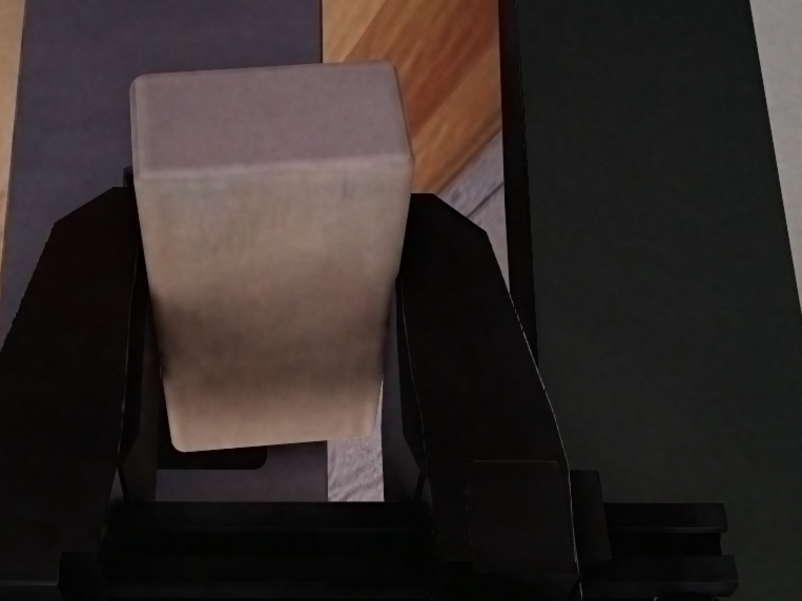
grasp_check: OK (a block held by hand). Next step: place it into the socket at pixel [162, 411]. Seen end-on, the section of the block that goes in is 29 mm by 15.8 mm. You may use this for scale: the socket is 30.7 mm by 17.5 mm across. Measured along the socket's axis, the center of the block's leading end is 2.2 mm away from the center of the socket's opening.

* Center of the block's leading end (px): (270, 401)
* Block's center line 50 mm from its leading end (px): (270, 183)
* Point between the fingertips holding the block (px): (272, 246)
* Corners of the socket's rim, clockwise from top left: (61, 355), (267, 356), (266, 469), (53, 469)
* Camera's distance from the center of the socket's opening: 18.7 cm
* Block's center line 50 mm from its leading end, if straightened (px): (270, 252)
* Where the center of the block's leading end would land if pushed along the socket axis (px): (270, 406)
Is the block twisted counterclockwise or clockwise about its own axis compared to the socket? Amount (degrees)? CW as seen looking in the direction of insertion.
Counterclockwise, 5°
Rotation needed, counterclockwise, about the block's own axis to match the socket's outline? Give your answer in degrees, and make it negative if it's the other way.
-5
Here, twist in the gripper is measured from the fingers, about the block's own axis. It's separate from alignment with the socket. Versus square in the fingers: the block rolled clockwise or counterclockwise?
Counterclockwise
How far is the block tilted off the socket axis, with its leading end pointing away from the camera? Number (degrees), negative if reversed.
-10
